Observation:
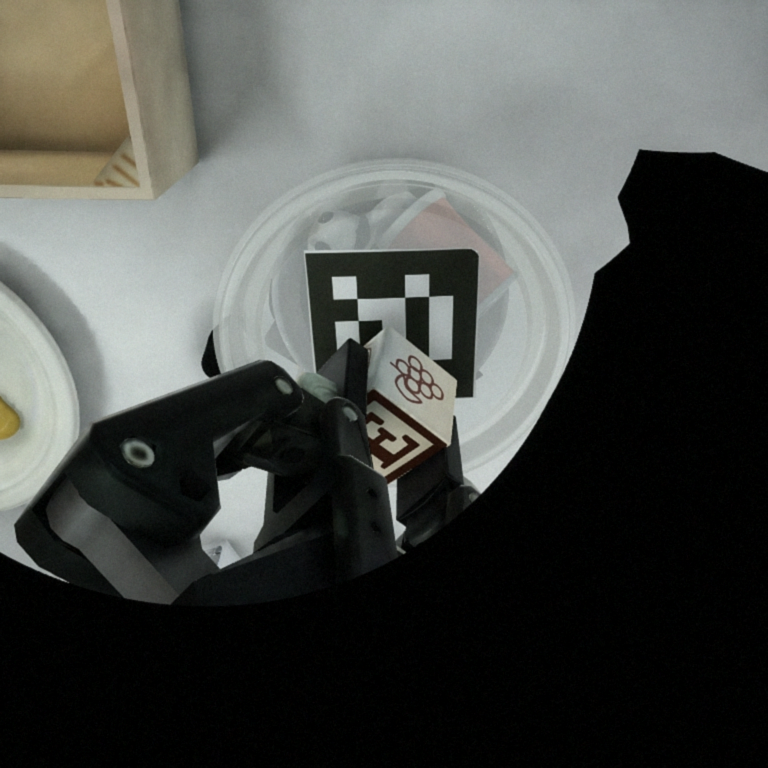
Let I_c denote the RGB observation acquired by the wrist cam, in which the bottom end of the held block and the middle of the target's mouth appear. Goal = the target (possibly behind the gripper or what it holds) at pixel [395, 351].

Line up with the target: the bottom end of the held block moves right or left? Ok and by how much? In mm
right, 1.1 mm

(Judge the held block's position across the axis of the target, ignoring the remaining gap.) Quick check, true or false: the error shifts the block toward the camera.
False

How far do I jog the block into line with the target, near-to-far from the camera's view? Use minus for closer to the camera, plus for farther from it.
-4.5 mm

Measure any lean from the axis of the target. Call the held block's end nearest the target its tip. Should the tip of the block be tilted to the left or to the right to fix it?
The tip should be tilted to the left.

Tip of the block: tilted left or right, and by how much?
Right by 10°

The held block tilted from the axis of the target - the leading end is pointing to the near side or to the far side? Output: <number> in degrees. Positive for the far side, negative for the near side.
-10

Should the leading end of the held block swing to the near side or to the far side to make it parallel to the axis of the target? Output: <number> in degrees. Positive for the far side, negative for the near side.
10

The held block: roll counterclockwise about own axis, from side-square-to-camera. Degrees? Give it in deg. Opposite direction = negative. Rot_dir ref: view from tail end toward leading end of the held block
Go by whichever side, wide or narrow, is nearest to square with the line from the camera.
-32
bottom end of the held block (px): (392, 376)
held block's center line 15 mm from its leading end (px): (386, 407)
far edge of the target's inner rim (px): (401, 480)
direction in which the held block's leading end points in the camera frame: [0.15, -0.64, 0.75]
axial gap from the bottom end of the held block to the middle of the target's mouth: 9.1 mm
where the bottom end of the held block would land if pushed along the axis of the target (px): (392, 363)
